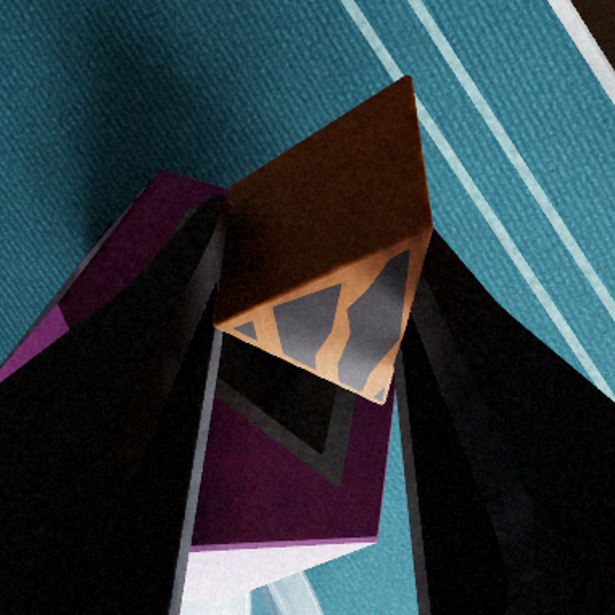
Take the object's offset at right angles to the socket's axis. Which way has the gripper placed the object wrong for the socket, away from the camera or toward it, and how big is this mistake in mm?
Toward the camera, 4 mm.
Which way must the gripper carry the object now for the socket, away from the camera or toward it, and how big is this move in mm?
Away from the camera, 4 mm.
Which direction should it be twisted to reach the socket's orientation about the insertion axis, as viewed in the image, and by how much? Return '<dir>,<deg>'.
clockwise,20
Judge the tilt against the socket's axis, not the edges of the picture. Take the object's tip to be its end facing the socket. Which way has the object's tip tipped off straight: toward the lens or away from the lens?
Toward the lens, by 2°.
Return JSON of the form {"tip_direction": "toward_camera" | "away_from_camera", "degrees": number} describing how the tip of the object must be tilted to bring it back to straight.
{"tip_direction": "away_from_camera", "degrees": 2}
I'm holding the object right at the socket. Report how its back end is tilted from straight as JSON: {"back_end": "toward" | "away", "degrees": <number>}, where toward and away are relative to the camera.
{"back_end": "away", "degrees": 2}
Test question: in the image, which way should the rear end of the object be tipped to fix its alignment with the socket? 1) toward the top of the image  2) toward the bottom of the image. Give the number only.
1
